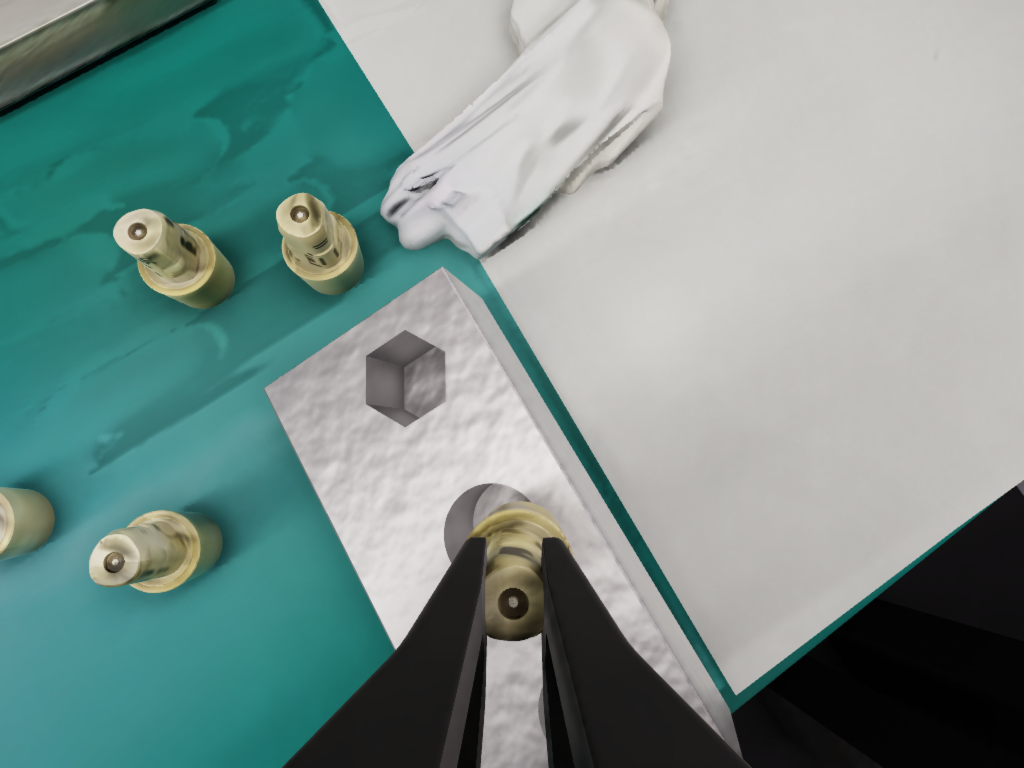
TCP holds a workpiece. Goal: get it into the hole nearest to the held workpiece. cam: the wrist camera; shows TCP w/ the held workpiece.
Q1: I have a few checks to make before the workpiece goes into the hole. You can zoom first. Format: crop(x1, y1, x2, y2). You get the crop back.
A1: crop(360, 390, 660, 690)
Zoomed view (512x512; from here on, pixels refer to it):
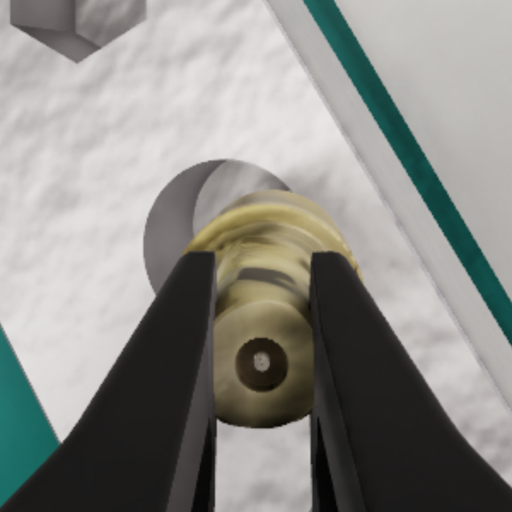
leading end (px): (274, 265)
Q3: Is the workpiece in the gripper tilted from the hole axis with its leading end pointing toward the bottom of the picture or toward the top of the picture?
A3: up
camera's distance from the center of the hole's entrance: 15.0 cm
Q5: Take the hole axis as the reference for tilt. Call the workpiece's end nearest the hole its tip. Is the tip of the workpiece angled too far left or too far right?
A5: Too far left
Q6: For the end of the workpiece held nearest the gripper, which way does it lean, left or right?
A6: right
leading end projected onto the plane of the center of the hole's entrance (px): (281, 261)
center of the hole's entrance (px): (227, 249)
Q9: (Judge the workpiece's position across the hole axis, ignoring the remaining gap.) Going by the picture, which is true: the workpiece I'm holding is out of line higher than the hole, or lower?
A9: lower
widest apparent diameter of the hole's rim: 185 px
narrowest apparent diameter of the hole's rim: 170 px
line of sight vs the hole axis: 17°
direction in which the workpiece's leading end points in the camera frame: [0.05, 0.03, 1.00]
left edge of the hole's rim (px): (141, 246)
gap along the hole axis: 4 mm
